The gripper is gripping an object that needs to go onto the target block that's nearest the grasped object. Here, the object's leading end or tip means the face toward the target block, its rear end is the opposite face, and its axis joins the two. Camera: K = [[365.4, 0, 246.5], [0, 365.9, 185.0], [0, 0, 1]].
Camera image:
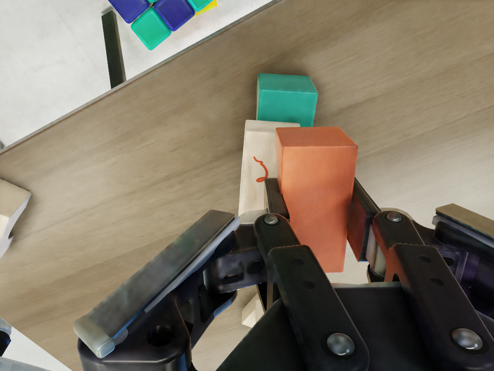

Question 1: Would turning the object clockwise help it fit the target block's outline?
Yes.
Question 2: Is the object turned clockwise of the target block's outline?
No.
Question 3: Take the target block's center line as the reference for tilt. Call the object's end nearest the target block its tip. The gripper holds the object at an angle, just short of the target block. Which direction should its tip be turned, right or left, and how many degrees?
Right, 3 degrees
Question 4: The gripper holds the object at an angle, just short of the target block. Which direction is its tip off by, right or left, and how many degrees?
Left, 3 degrees
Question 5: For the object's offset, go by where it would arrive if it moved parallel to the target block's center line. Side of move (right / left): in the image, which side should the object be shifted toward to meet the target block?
Left
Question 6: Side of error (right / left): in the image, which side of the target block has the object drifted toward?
Right
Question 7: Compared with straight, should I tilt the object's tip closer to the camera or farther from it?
Closer to the camera.
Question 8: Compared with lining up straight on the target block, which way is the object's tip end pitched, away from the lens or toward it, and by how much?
Away from the lens, 9°
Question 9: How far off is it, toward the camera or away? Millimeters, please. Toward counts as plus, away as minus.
+4.0 mm
